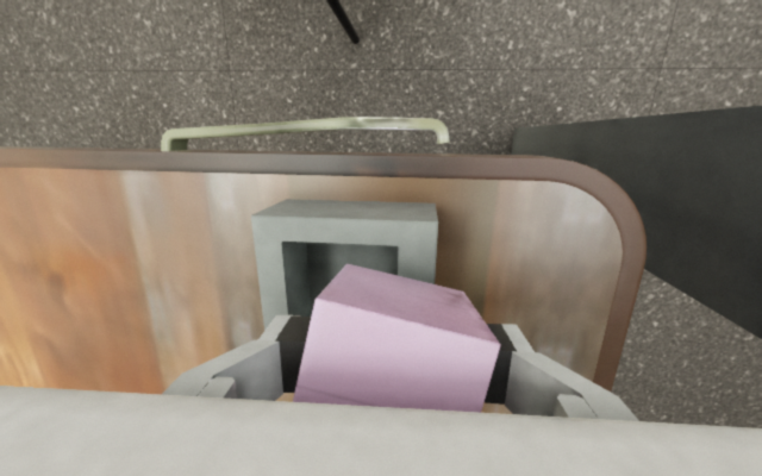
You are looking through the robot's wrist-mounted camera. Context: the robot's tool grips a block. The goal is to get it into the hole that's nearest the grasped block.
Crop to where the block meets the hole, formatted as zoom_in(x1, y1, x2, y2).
zoom_in(190, 76, 590, 476)
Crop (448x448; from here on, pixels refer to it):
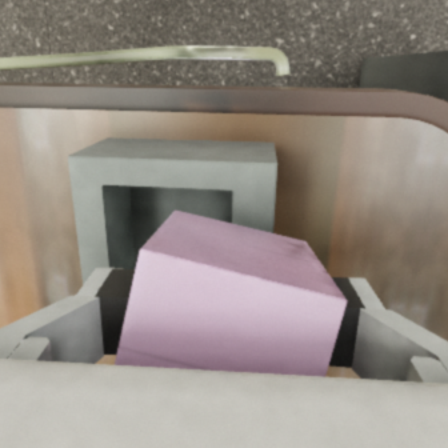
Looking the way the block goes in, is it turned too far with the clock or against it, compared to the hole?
With it
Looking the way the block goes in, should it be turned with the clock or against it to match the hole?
Against it
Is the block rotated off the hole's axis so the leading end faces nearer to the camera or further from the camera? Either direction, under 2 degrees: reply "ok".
further
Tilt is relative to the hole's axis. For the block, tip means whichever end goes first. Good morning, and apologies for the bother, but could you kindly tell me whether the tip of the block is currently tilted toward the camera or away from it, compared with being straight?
Away
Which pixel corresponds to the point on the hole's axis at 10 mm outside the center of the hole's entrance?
(161, 261)
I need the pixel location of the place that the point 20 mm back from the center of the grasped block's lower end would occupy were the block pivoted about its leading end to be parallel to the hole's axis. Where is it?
(218, 325)
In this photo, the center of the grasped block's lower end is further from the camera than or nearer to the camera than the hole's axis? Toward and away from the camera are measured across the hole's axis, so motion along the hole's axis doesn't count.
further
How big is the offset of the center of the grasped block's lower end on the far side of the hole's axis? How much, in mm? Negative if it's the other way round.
+2.8
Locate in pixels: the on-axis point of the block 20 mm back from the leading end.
(222, 314)
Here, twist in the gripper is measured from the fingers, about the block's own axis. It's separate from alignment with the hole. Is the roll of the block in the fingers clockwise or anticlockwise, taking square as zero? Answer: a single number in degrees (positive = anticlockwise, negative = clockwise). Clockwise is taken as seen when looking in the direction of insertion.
-12
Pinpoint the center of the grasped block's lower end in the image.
(224, 288)
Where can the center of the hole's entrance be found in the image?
(167, 248)
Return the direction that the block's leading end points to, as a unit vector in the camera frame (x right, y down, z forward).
[0.06, -0.10, 0.99]
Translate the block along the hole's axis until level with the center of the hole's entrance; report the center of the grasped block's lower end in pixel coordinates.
(226, 274)
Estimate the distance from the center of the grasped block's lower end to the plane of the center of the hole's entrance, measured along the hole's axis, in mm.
9.8 mm
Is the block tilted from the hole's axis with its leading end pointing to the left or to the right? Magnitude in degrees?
0 degrees
